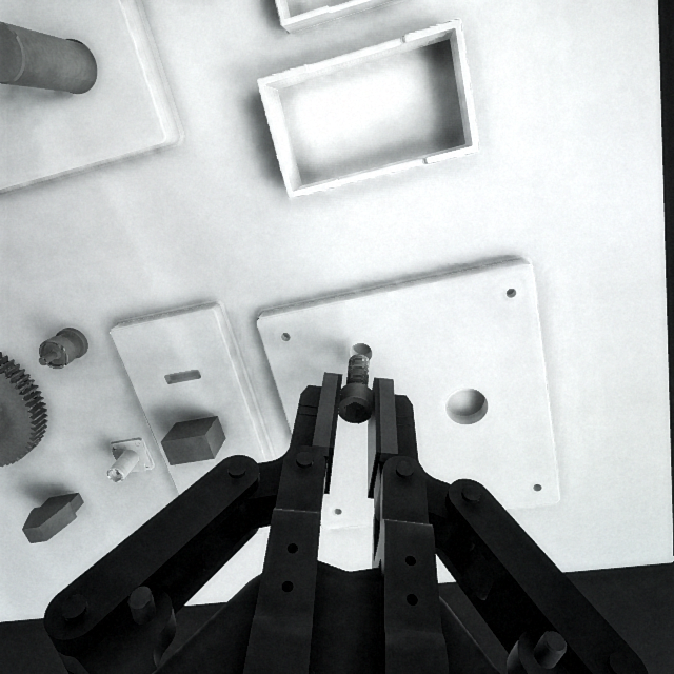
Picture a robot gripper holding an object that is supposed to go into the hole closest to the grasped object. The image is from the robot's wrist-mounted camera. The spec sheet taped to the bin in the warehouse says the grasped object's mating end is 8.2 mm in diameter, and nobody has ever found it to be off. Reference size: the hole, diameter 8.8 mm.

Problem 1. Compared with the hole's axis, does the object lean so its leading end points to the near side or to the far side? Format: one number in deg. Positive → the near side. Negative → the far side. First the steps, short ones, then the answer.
If it were straight, the object would be seen about 25° from end-on
It's seen about 37° from end-on
Its back end leans 37 - 25 = 12° to the far side, so its leading end points to the near side
So: +12

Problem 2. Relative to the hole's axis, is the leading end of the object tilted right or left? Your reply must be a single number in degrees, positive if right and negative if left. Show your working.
Leading end at (358, 362)
20 mm back along its center line: (356, 395)
If it were straight, that would be at (354, 385)
The difference has a component of 3.5 px right
At about 2.77 px/mm, that's 3.5 / 2.77 = 1.3 mm
Its back end leans asin(1.3 / 20) = 4° that way, so its leading end points left
So: -4

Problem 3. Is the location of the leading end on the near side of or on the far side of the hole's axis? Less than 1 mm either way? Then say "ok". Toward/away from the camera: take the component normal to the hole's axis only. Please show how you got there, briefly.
Leading end at (358, 362), hole at (360, 353)
Gap along the axis ≈ 8.3 mm
Pushed straight in, it lands at (360, 353)
Its miss has a component of 0.4 px to the far side
Scale that way ≈ 2.23 px/mm
Offset = 0.4 / 2.23 = 0.2 mm
So: ok

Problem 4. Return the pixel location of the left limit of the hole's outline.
(350, 351)

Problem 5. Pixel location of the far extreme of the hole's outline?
(359, 363)

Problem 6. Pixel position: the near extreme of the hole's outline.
(362, 343)

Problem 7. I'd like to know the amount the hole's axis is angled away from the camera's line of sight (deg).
24°

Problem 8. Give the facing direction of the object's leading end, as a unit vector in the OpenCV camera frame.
[0.08, -0.56, 0.82]

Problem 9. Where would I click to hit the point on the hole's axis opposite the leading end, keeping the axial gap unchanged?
(359, 361)

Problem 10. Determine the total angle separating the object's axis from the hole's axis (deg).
13°
